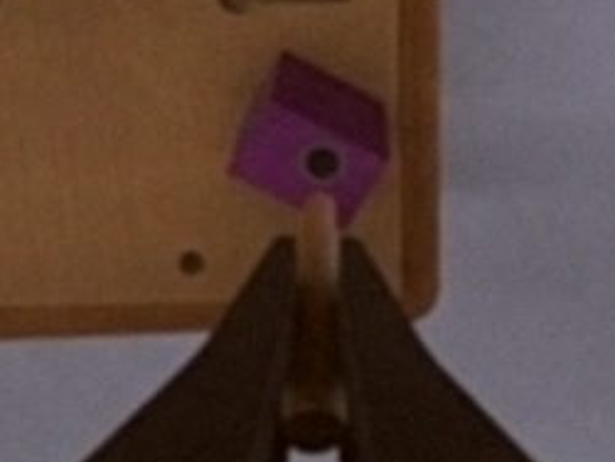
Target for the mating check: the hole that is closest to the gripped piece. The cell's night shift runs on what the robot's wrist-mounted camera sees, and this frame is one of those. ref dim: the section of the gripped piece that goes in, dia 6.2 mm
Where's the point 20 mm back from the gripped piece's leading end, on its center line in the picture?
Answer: (316, 296)

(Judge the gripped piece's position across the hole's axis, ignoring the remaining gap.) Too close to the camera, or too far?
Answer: Too close.

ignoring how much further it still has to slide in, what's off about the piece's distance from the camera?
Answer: it's too close

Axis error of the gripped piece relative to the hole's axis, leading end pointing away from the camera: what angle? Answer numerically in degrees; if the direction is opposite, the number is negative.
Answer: -5

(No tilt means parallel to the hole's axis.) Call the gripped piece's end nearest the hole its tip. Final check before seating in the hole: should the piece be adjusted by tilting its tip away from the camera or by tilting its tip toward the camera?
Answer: It should be adjusted by tilting its tip 5° away from the camera.

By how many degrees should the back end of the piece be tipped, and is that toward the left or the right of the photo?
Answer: 2°, toward the left.

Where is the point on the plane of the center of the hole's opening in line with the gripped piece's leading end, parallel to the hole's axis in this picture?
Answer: (323, 153)

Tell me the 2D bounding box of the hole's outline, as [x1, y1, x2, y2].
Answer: [304, 146, 340, 179]

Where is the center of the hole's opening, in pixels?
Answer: (322, 163)

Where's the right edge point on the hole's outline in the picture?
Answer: (340, 164)

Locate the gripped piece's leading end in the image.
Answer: (319, 205)

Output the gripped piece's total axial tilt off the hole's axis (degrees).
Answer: 5
